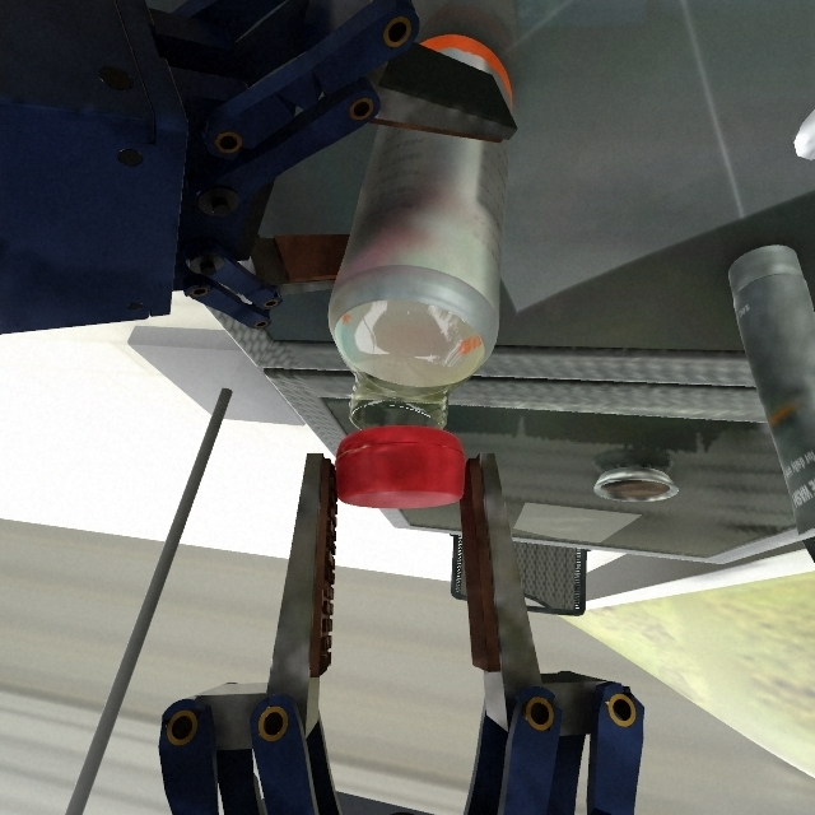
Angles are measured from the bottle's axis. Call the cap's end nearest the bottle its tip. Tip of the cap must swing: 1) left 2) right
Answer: 2

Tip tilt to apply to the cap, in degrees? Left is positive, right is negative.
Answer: -10°

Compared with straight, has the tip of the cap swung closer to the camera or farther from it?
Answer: closer

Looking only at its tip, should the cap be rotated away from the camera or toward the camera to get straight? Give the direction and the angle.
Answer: Away from the camera, 5°

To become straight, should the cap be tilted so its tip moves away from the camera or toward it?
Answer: It should be tilted so its tip moves away from the camera.

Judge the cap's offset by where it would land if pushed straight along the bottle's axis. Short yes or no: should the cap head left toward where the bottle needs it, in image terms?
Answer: Yes

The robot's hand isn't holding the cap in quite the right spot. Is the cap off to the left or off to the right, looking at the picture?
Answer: It's off to the right.
